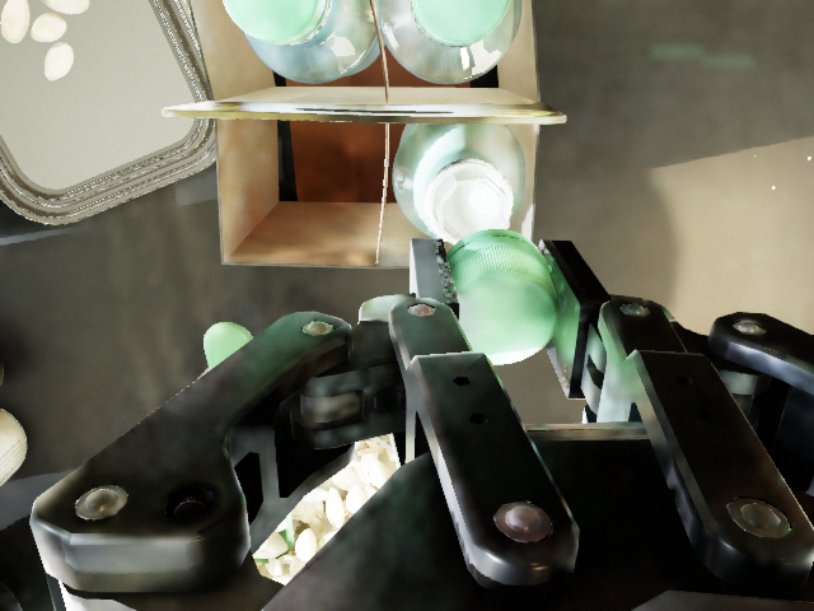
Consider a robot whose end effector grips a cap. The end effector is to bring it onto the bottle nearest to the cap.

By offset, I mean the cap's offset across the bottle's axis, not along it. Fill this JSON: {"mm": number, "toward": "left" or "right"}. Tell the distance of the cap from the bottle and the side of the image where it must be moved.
{"mm": 2.1, "toward": "left"}

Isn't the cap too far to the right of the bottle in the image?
Yes

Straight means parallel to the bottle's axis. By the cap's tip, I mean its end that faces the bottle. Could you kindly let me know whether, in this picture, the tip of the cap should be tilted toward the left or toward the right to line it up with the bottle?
The tip should be tilted toward the right.

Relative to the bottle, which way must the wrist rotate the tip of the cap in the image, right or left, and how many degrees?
Right, 3 degrees

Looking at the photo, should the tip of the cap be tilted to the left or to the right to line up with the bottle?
To the right.

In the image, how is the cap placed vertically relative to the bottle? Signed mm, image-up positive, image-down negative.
-7.4 mm

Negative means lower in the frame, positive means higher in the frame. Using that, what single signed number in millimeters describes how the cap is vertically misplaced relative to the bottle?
-7.4 mm

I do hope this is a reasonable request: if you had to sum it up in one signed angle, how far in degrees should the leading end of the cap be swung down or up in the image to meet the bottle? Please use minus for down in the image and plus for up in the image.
-17°

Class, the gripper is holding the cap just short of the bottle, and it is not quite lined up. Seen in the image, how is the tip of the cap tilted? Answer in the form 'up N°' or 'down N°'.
up 17°

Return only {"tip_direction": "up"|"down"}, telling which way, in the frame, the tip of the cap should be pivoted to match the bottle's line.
{"tip_direction": "down"}
